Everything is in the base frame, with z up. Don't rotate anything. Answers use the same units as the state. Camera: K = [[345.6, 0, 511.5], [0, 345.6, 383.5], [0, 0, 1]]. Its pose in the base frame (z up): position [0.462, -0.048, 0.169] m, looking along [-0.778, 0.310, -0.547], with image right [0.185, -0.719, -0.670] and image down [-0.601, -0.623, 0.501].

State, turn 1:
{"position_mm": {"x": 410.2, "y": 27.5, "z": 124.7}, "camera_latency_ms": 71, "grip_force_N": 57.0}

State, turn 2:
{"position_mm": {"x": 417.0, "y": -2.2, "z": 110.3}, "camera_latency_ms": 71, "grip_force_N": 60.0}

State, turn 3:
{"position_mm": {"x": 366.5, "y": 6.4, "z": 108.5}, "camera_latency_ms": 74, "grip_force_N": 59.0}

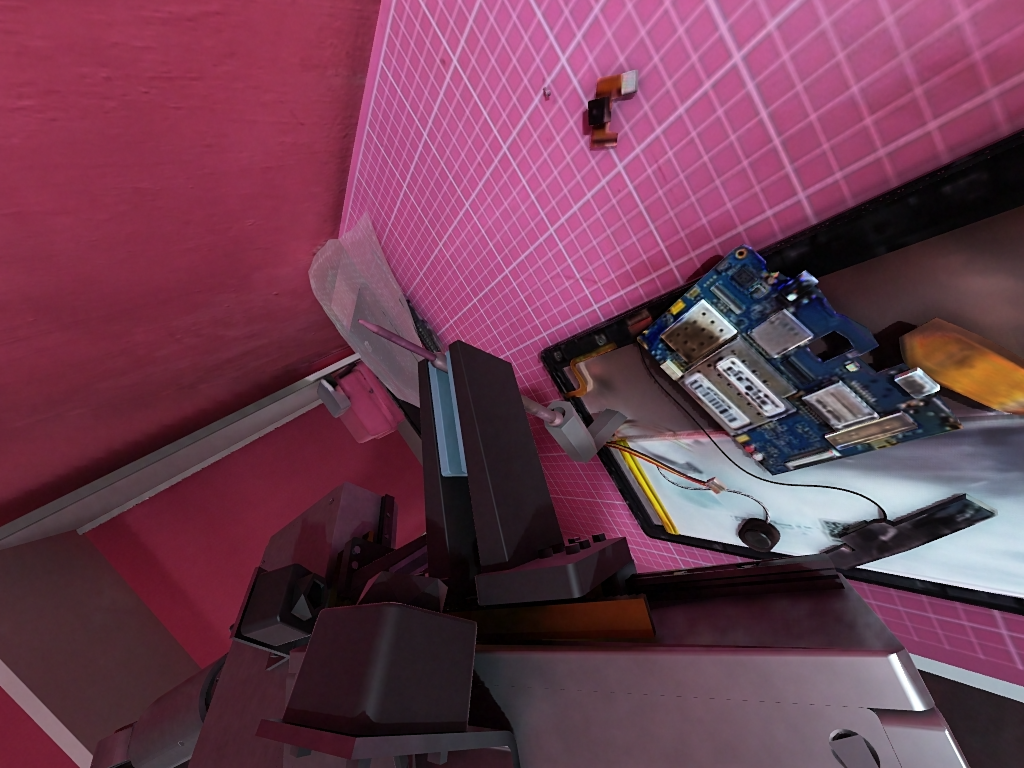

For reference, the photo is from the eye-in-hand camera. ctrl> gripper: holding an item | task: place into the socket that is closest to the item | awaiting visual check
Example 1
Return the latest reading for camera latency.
74 ms

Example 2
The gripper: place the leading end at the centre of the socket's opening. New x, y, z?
{"x": 364.1, "y": 8.9, "z": 103.8}

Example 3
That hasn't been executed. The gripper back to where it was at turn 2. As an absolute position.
{"x": 417.0, "y": -2.2, "z": 110.3}
